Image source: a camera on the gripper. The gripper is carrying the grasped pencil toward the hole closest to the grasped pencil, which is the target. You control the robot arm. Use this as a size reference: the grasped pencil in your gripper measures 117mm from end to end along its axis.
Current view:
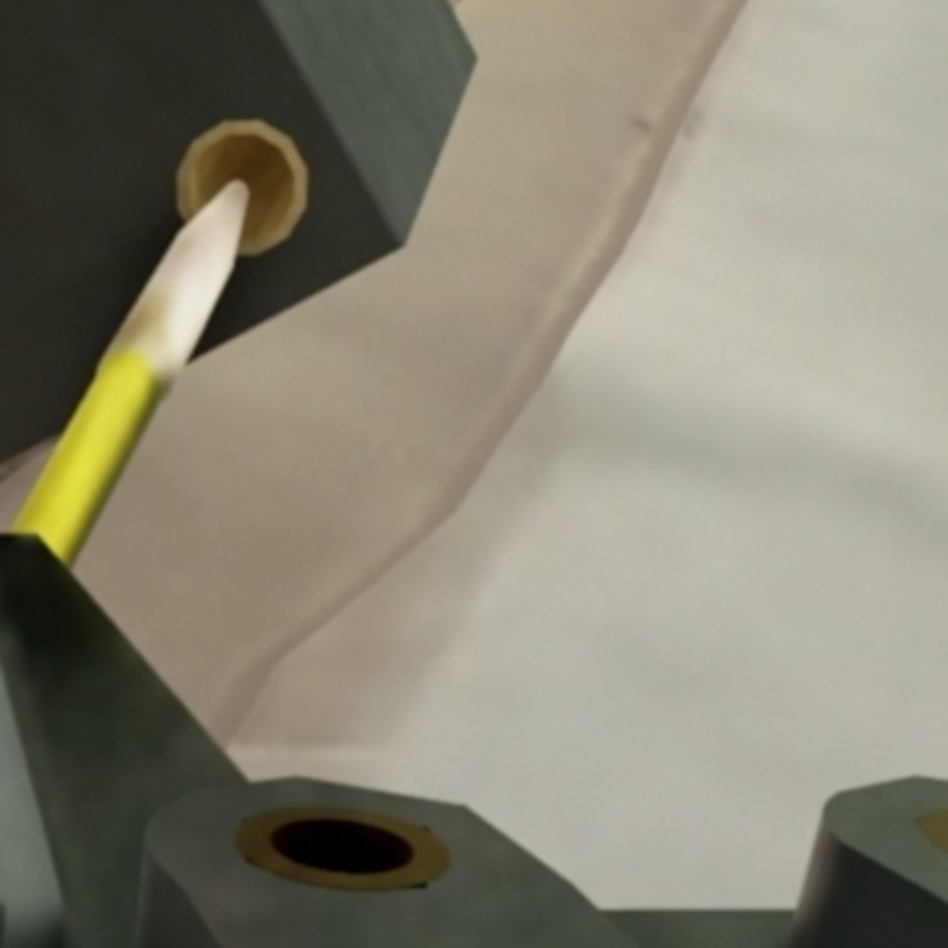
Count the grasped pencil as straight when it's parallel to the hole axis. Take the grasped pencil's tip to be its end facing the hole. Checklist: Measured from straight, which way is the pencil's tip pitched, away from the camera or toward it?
The tip is pitched 15.4° toward the camera.
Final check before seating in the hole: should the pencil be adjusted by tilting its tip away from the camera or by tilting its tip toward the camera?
It should be adjusted by tilting its tip 15.4° away from the camera.
